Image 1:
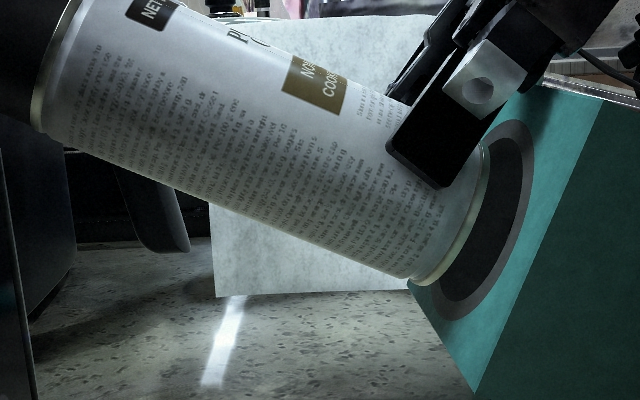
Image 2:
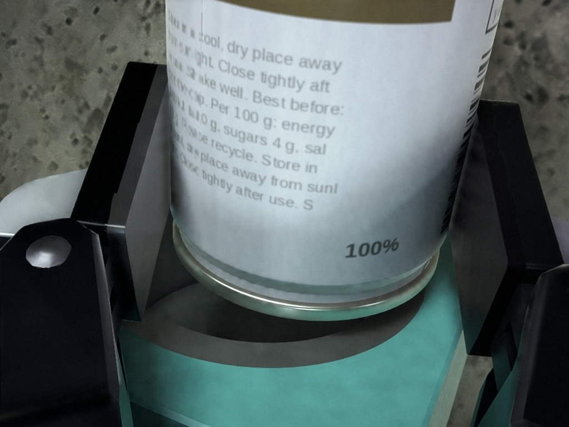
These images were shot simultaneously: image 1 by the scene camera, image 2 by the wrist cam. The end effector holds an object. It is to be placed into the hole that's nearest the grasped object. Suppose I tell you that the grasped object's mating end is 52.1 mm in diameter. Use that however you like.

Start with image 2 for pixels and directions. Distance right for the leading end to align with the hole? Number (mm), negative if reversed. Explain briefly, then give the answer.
Leading end at (305, 235), hole at (259, 255)
Gap along the axis ≈ 6.2 mm
Pushed straight in, it lands at (302, 262)
Its miss has a component of 43.2 px right
Scale that way ≈ 4.99 px/mm
Offset = 43.2 / 4.99 = 8.7 mm
=> -8.7
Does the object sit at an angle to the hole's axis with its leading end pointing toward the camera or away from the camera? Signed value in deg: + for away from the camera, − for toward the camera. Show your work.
If it were straight, the object would be seen about 60° from end-on
It's seen about 57° from end-on
Its back end leans 60 - 57 = 3° toward the camera, so its leading end points away from the camera
=> +3
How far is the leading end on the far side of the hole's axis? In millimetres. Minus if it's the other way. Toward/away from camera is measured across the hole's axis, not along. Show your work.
Image 2: leading end at (305, 235), hole at (259, 255)
Image 1: leading end at (449, 213), hole at (477, 218)
Let g be the gap along the axis, d the offset away from image 2's camera, and s the offset to the right in image 2
s ≈ 8.7 mm
In image 2 it looks 4.6 mm out along the axis: 0.85 g + 0.53 d - 0.02 s = 4.6
In image 1 it looks 1.2 mm across the axis (down is positive): 0.97 d + 0.25 s = 1.2
Solving: g = 6.2 mm, d = -1.0 mm
=> -1.0
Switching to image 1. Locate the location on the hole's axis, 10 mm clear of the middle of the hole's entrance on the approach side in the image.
(448, 208)
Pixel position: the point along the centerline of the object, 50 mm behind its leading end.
(308, 153)
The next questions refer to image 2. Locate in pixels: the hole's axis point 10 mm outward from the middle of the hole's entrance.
(262, 212)
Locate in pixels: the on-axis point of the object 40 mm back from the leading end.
(327, 31)
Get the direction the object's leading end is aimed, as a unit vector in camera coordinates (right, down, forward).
[-0.07, 0.85, 0.52]
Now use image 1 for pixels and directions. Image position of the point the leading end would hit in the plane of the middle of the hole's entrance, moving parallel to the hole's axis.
(466, 219)
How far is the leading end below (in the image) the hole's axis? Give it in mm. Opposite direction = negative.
+1.2
